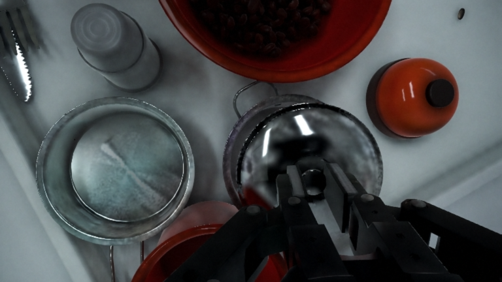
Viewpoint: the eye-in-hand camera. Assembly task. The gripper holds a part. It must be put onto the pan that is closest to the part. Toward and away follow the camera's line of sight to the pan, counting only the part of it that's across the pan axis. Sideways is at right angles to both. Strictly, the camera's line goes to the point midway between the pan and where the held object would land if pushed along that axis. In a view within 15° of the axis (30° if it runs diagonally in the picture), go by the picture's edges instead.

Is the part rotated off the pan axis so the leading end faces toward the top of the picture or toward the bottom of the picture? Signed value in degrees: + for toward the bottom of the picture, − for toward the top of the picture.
-10
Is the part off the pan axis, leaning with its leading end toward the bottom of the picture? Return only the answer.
No
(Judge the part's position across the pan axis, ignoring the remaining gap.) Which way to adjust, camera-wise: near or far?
Near.
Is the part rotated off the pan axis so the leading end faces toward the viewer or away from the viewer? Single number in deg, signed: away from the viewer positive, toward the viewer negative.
6
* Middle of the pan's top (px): (292, 164)
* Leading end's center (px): (309, 176)
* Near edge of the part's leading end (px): (240, 149)
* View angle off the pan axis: 19°
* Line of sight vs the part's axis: 20°
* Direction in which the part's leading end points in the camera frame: [0.00, -0.15, 0.99]
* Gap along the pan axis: 25.0 mm
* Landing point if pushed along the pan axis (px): (296, 171)
